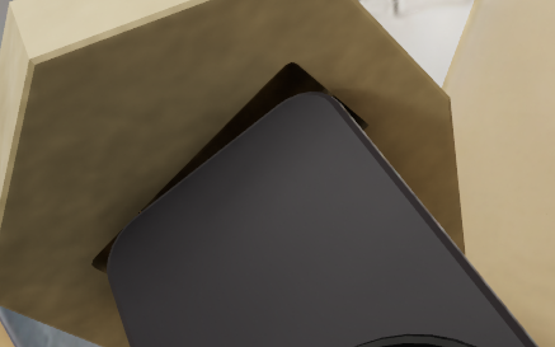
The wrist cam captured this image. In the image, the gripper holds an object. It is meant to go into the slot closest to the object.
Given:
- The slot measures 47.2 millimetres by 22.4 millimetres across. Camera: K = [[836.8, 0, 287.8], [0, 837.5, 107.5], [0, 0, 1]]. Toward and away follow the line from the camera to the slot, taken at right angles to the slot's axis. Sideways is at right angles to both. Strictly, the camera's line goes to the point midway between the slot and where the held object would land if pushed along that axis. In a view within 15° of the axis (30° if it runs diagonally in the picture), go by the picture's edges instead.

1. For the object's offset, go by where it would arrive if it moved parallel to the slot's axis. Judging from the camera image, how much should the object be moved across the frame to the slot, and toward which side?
0.8 mm toward the left
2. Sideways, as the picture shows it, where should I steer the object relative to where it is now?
Further left
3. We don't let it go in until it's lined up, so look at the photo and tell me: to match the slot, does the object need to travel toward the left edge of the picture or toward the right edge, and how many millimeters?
Toward the left edge, 0.8 mm
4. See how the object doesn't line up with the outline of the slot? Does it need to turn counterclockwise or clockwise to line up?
counterclockwise
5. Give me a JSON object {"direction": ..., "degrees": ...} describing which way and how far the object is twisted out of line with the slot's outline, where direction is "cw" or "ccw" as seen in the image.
{"direction": "cw", "degrees": 8}
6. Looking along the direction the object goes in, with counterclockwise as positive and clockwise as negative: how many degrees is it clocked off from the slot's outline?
-8°
